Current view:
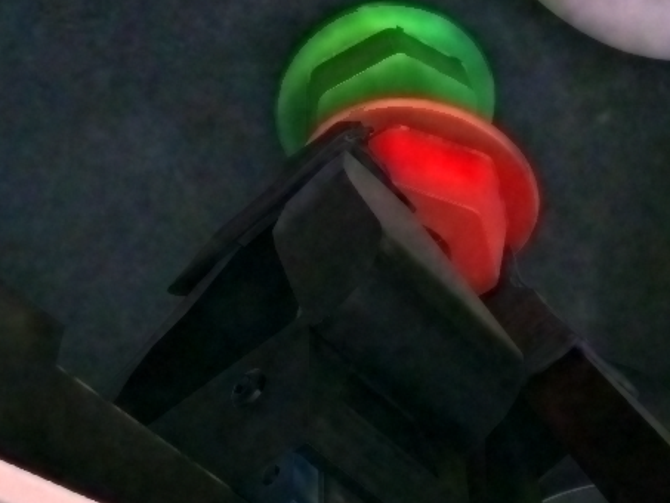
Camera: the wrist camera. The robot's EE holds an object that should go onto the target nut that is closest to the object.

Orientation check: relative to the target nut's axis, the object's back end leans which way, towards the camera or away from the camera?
away

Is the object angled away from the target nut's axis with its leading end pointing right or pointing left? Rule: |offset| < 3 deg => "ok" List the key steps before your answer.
Leading end at [417, 187]
10 mm back along its center line: [407, 238]
If it were straight, that would be at [429, 221]
The difference has a component of 27.1 px left
At about 7.37 px/mm, that's 27.1 / 7.37 = 3.7 mm
Its back end leans asin(3.7 / 10) = 22° that way, so its leading end points right
Answer: right

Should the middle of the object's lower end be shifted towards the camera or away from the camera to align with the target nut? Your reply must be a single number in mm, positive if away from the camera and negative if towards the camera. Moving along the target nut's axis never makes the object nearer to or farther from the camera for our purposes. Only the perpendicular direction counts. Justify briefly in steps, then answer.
Leading end at [417, 187], target nut at [396, 139]
Gap along the axis ≈ 10.6 mm
Pushed straight on, it lands at [406, 155]
Its miss has a component of 18.5 px away from the camera
Scale that way ≈ 6.07 px/mm
Offset = 18.5 / 6.07 = 3.0 mm
Answer: -3.0

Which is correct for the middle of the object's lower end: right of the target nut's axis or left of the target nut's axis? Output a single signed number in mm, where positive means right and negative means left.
0.5
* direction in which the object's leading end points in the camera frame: [0.16, -0.60, 0.78]
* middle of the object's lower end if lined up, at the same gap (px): [408, 171]
